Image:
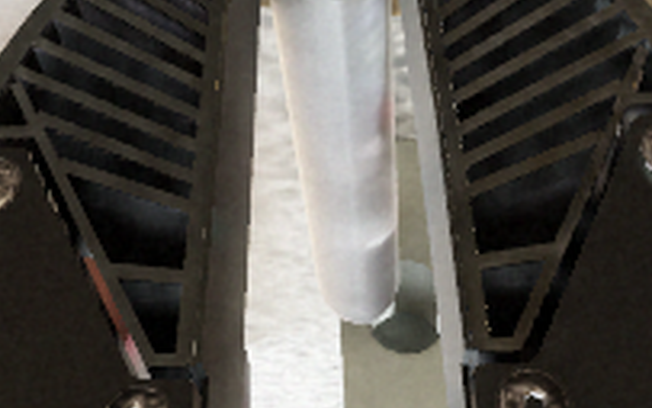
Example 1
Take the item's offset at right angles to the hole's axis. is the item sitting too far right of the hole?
no

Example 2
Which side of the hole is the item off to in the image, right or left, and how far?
Left, 8.8 mm

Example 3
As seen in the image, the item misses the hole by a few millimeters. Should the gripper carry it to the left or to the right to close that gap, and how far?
To the right, 8.8 mm

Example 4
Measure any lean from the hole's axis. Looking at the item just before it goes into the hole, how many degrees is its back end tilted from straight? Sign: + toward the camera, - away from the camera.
-4.3°

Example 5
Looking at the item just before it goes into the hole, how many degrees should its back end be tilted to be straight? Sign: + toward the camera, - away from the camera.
+4.3°
